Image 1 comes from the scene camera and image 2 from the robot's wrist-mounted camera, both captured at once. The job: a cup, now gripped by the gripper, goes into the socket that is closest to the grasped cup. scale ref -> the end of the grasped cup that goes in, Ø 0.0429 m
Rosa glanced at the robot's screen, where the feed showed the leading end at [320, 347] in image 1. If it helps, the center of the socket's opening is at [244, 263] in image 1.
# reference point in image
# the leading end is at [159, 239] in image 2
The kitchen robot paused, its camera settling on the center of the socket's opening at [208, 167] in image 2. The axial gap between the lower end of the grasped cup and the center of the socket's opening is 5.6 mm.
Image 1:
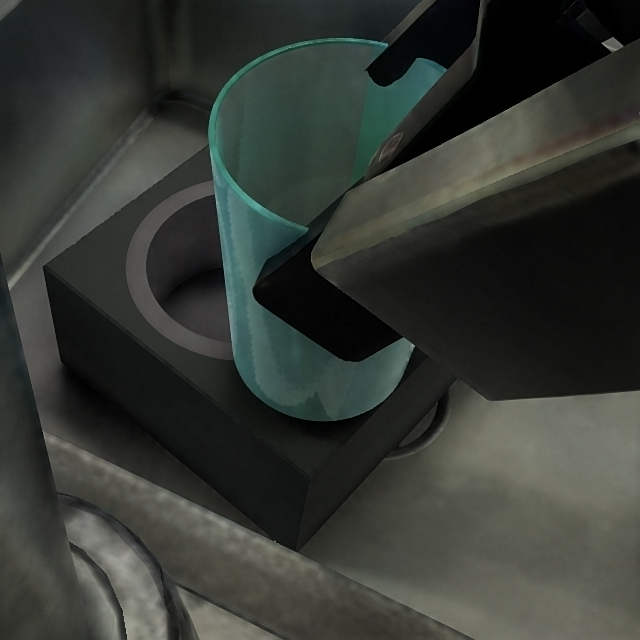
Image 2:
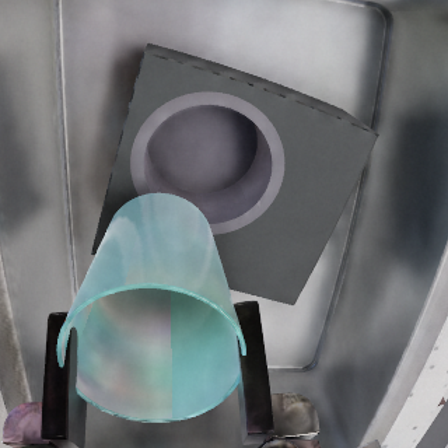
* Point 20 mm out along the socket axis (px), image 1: [248, 207]
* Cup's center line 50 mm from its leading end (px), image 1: [341, 192]
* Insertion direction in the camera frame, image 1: [-0.10, 0.58, 0.81]
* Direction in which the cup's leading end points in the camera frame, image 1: [-0.08, 0.58, 0.81]
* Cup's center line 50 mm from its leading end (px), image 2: [155, 322]
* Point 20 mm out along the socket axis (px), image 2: [213, 188]
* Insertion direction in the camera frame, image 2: [0.04, -0.57, 0.82]
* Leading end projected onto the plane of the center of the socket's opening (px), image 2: [159, 232]
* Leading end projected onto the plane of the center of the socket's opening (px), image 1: [317, 361]
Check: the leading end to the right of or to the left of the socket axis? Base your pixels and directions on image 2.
Left
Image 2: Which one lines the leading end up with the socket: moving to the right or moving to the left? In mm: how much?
Right, 19.7 mm
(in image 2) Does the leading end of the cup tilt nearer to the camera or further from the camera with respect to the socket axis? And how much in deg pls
Further, 1°
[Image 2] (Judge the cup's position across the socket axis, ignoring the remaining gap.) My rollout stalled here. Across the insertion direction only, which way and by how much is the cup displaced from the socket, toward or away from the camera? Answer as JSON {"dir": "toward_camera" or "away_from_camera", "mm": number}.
{"dir": "away_from_camera", "mm": 25.0}
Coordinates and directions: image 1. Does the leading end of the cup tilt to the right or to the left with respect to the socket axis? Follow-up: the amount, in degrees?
Right, 1°
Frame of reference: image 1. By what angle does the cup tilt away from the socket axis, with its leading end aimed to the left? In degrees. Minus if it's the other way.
-1
